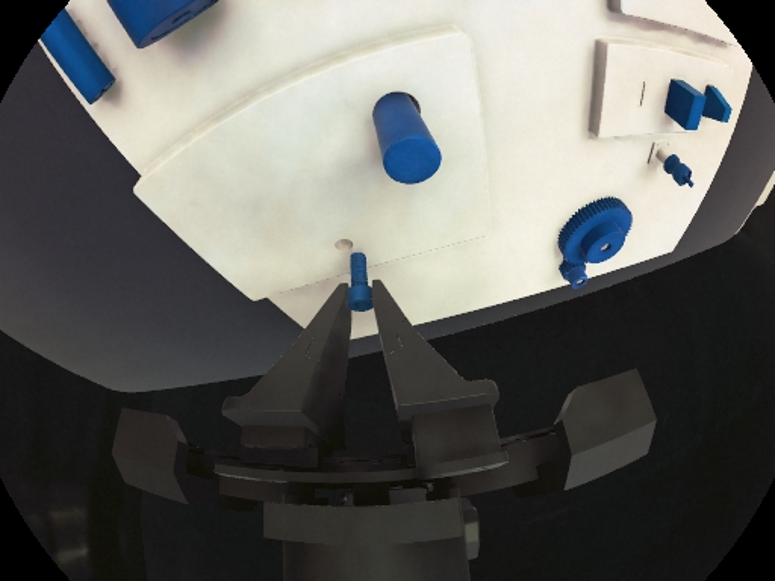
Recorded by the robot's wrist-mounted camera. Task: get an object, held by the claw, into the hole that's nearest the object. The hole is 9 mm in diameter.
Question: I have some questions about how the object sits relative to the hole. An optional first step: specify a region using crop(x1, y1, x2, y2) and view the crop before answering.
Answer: crop(270, 190, 430, 350)
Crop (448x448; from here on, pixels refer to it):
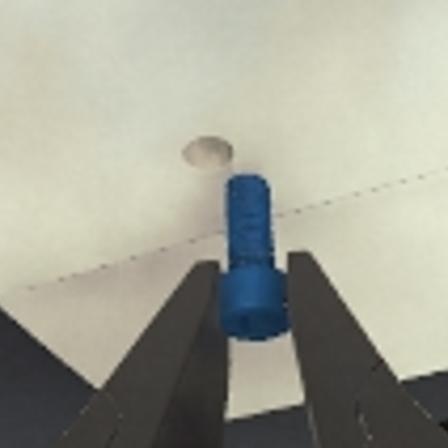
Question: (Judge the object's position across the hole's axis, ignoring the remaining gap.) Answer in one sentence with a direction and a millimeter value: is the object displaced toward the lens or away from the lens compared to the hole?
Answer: It is displaced 2.0 mm away from the lens.
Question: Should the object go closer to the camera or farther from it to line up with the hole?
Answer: Closer
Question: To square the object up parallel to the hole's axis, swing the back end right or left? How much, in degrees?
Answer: 0°
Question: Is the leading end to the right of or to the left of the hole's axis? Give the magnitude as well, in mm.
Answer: Right, 6.9 mm
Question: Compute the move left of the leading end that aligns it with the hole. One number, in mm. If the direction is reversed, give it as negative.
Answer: 6.9
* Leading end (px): (247, 185)
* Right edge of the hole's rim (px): (233, 153)
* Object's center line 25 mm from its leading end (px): (256, 309)
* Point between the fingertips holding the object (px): (262, 267)
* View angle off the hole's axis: 47°
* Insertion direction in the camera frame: [-0.11, -0.83, 0.55]
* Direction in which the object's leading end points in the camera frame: [-0.11, -0.86, 0.50]
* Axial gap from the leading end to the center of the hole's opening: 6.2 mm
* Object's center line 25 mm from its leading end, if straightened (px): (256, 304)
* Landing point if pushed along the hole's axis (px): (246, 160)
